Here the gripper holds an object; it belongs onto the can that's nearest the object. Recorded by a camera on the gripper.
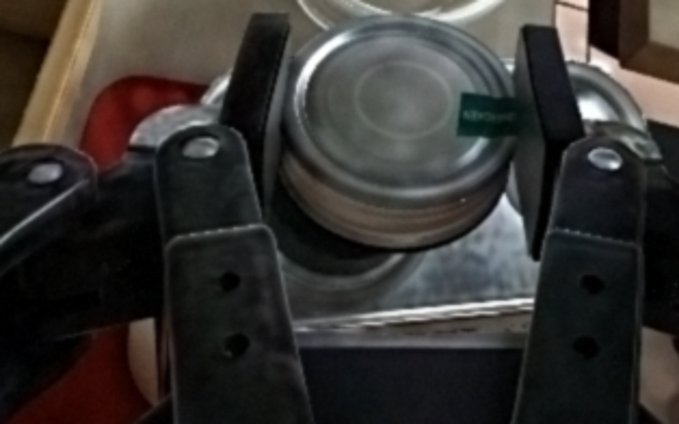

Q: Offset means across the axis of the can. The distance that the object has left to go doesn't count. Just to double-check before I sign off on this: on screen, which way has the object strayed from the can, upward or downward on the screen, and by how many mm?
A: Downward, 11 mm

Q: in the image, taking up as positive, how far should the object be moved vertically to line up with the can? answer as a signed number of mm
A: +11 mm

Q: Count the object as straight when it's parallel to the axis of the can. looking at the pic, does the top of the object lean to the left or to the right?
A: left

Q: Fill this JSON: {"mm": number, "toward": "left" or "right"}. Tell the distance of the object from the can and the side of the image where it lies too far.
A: {"mm": 2, "toward": "left"}

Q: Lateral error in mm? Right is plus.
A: -2 mm

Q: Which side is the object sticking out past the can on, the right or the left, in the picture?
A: left

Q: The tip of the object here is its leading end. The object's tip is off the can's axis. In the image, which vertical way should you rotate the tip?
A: Up

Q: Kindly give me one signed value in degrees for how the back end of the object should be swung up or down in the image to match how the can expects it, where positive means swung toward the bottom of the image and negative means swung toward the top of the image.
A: +18.7°
